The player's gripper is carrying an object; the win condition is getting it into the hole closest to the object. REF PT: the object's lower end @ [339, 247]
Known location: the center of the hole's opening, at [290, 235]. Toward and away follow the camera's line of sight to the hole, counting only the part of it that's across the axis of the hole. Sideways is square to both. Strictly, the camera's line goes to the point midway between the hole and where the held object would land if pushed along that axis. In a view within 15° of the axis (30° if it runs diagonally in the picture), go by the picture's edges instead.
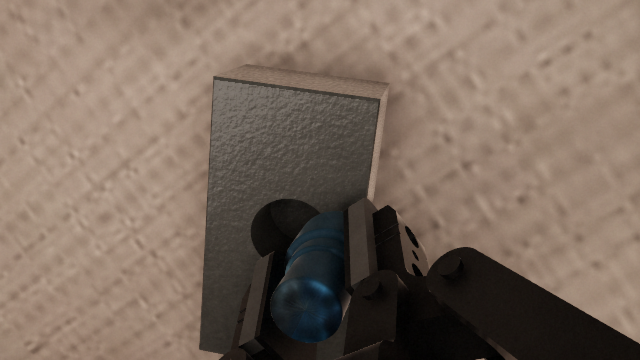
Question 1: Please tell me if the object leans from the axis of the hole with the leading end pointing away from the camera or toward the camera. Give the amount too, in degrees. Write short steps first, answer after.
Leading end at [339, 247]
30 mm back along its center line: [319, 290]
If it were straight, that would be at [320, 293]
The difference has a component of 1.9 px toward the camera
At about 3.5 px/mm, that's 1.9 / 3.5 = 0.5 mm
Its rear end leans asin(0.5 / 30) = 1° that way, so its leading end points away from the camera
Final answer: away, 1°
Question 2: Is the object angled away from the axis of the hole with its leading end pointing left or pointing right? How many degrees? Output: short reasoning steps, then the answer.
Leading end at [339, 247]
30 mm back along its center line: [319, 290]
If it were straight, that would be at [320, 293]
The difference has a component of 2.6 px left
At about 3.95 px/mm, that's 2.6 / 3.95 = 0.7 mm
Its rear end leans asin(0.7 / 30) = 1° that way, so its leading end points right
Final answer: right, 1°
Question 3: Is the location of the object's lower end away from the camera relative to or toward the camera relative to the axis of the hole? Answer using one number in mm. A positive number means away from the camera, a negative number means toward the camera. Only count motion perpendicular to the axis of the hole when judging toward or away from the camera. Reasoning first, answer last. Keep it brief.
Leading end at [339, 247], hole at [290, 235]
Gap along the axis ≈ 11.5 mm
Pushed straight in, it lands at [344, 233]
Its miss has a component of 26.3 px toward the camera
Scale that way ≈ 2.86 px/mm
Offset = 26.3 / 2.86 = 9.2 mm
Final answer: -9.2
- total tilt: 2°
